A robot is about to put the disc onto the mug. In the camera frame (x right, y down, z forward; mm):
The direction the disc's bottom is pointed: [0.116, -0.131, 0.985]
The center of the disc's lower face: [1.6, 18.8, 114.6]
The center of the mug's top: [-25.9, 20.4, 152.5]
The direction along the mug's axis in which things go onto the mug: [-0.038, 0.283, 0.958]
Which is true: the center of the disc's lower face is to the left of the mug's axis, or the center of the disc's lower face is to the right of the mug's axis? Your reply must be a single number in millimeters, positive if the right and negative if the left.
26.1

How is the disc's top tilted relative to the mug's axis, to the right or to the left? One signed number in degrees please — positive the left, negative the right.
9

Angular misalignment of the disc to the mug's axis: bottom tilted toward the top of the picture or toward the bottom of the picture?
up

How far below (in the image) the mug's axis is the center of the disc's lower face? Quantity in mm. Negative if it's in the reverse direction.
9.3
